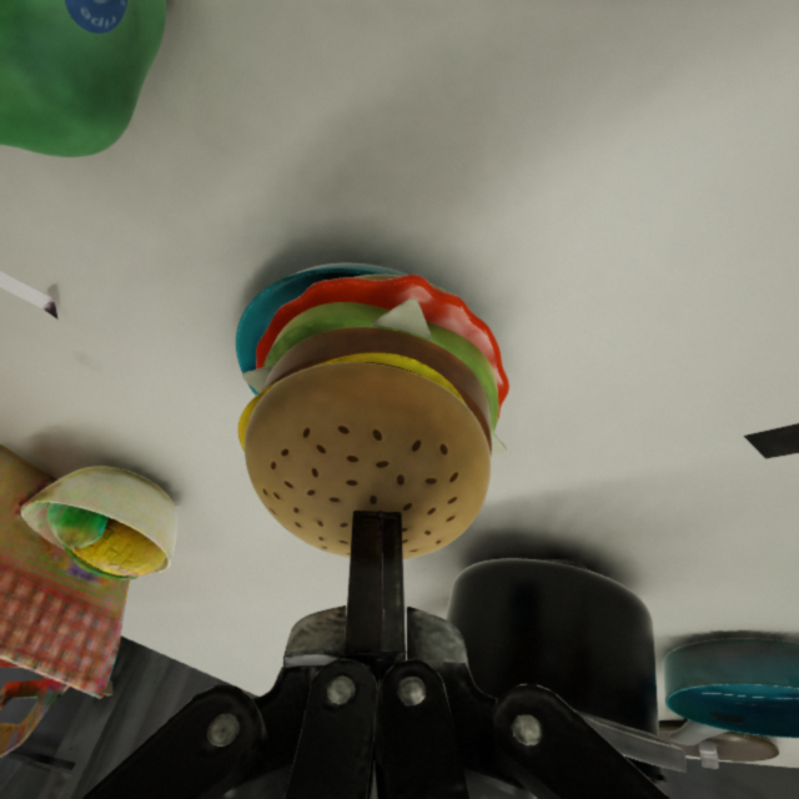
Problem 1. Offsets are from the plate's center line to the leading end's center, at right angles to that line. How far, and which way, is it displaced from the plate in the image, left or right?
6.4 mm right

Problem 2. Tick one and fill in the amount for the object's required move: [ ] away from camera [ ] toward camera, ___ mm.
Away from camera, 20.1 mm

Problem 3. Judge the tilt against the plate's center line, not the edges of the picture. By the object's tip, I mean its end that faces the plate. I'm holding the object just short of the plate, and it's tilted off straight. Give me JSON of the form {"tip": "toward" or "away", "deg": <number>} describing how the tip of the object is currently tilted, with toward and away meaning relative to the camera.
{"tip": "away", "deg": 9.3}

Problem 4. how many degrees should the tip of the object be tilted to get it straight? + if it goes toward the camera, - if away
+9.3°

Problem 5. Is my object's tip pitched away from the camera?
Yes.

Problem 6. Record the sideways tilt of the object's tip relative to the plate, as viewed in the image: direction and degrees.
Left, 3.1°
